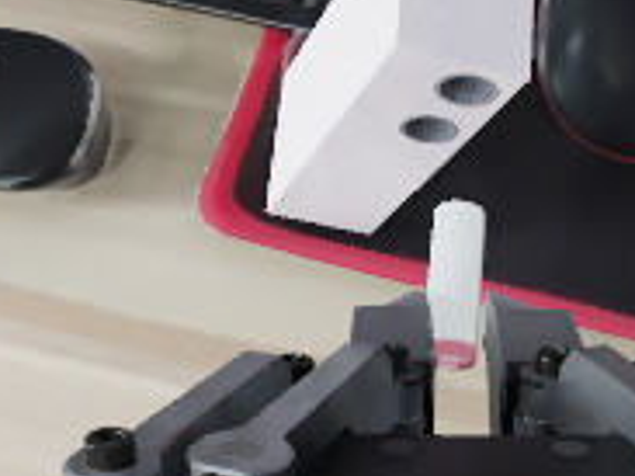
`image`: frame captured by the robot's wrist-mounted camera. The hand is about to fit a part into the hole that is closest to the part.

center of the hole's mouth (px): x=466, y=90
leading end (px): x=460, y=207
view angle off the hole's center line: 61.9°
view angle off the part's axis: 60.7°
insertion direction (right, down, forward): [0.08, -0.89, 0.45]
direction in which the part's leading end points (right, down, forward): [0.09, -0.83, 0.55]
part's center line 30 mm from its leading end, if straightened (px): x=450, y=356
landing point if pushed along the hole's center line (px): x=467, y=91
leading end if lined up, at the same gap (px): x=459, y=207
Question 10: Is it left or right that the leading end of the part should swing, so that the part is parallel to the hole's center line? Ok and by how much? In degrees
left, 0.5°
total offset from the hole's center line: 0.3 mm
